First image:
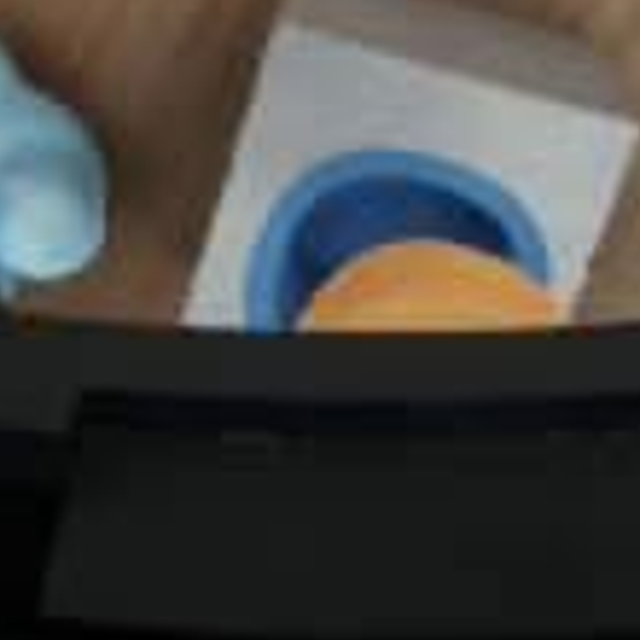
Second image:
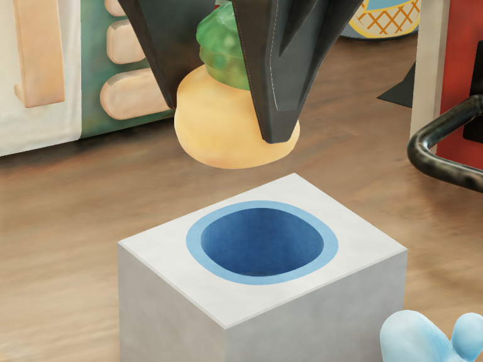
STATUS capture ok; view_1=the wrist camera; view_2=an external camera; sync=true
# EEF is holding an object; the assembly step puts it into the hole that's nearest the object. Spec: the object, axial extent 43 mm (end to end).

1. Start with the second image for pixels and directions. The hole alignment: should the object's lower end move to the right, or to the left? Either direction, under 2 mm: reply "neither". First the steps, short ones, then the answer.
Leading end at (235, 140), hole at (261, 241)
Gap along the axis ≈ 39.8 mm
Pushed straight in, it lands at (233, 246)
Its miss has a component of 28.0 px to the left
Scale that way ≈ 3.07 px/mm
Offset = 28.0 / 3.07 = 9.1 mm
Answer: Right
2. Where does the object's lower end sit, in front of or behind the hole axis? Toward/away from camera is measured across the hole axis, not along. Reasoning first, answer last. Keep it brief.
The second image: leading end at (235, 140), hole at (261, 241)
The first image: leading end at (432, 363), hole at (396, 290)
Let g be the gap along the axis, d the offset away from the second image's camera, and s the offset to the right in the second image
s ≈ -9.1 mm
In the second image it looks 31.2 mm out along the axis: 0.83 g + 0.55 d + 0.01 s = 31.2
In the first image it looks 5.2 mm across the axis (right is positive): 0.61 d - 0.79 s = 5.2
Solving: g = 39.9 mm, d = -3.3 mm
Answer: In front
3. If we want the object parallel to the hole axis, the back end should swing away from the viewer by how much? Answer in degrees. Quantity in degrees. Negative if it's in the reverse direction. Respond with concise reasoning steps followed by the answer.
Leading end at (235, 140)
30 mm back along its center line: (239, 54)
If it were straight, that would be at (237, 55)
The difference has a component of 0.6 px away from the viewer
At about 1.52 px/mm, that's 0.6 / 1.52 = 0.4 mm
Its back end leans asin(0.4 / 30) = 1° that way, so its leading end points toward the viewer
Answer: -1
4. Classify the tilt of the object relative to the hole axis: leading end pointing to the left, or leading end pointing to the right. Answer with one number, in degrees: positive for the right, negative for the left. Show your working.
Leading end at (235, 140)
30 mm back along its center line: (239, 54)
If it were straight, that would be at (237, 55)
The difference has a component of 2.4 px to the right
At about 3.29 px/mm, that's 2.4 / 3.29 = 0.7 mm
Its back end leans asin(0.7 / 30) = 1° that way, so its leading end points to the left
Answer: -1
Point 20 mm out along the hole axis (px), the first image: (392, 346)
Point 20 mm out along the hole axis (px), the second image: (263, 189)
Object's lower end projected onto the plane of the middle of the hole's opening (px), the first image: (432, 247)
